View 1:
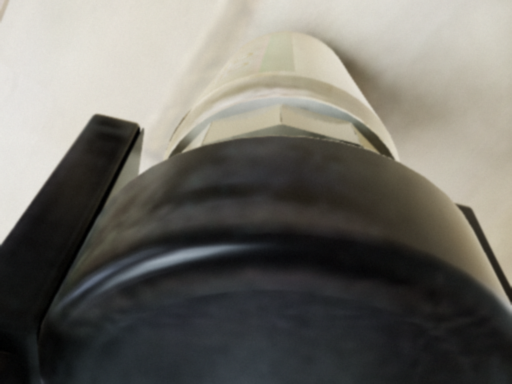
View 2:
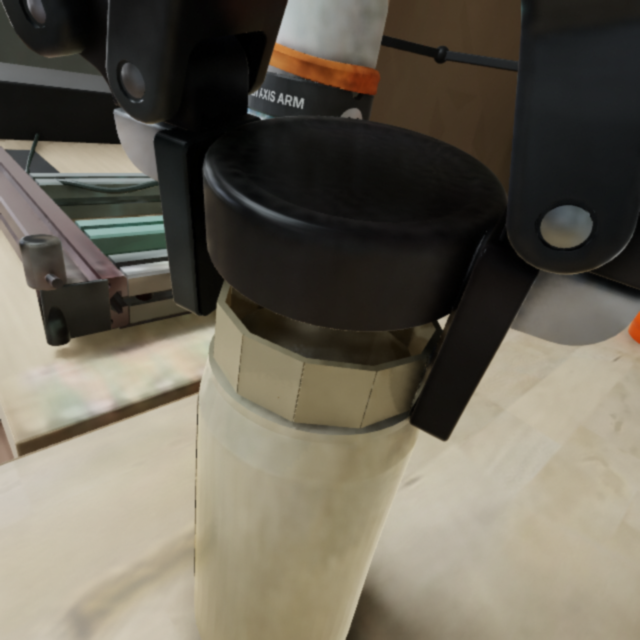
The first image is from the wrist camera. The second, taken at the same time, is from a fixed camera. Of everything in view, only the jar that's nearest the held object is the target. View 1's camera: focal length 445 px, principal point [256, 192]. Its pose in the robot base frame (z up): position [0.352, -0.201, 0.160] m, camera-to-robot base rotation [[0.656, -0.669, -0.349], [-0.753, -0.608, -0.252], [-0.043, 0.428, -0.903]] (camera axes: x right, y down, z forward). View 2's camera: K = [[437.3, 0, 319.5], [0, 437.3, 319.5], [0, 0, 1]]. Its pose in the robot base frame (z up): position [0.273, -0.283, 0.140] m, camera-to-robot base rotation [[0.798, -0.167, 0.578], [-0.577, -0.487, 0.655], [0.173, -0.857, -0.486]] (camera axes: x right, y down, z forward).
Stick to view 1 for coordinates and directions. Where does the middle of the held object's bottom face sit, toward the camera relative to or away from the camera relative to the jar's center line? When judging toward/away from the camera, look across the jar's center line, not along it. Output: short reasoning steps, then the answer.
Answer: View 1: leading end at [277, 296], jar at [278, 261]
View 2: leading end at [343, 244], jar at [331, 302]
Let g be the gap along the axis, d the offset away from view 1's camera, and s the offset to the right in view 1
s ≈ -0.1 mm
In view 1 it looks 4.6 mm out along the axis: 0.56 g + 0.83 d = 4.6
In view 2 it looks 11.0 mm out along the axis: 0.89 g - 0.45 d - 0.04 s = 11.0
Solving: g = 11.3 mm, d = -2.1 mm
Answer: Toward
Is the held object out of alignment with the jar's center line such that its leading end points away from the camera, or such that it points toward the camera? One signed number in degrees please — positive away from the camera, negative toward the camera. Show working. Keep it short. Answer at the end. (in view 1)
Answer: If it were straight, the held object would be seen about 39° from end-on
It's seen about 50° from end-on
Its back end leans 50 - 39 = 11° away from the camera, so its leading end points toward the camera
Answer: -11
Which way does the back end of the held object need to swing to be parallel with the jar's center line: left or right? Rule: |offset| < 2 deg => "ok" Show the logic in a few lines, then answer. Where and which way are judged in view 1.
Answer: Leading end at [277, 296]
10 mm back along its center line: [277, 367]
If it were straight, that would be at [277, 356]
The difference has a component of 0.7 px left
At about 9.16 px/mm, that's 0.7 / 9.16 = 0.1 mm
Its back end leans asin(0.1 / 10) = 1° that way, so its leading end points right
Answer: ok
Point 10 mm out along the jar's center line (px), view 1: [278, 303]
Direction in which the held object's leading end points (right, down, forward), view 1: [0.05, -0.59, 0.80]
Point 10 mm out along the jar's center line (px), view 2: [341, 254]
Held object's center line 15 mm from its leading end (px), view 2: [358, 163]
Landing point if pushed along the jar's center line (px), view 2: [332, 298]
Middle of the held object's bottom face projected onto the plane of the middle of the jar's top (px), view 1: [277, 249]
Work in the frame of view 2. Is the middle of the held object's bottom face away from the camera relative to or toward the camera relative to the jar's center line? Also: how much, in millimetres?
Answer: Away, 2.1 mm
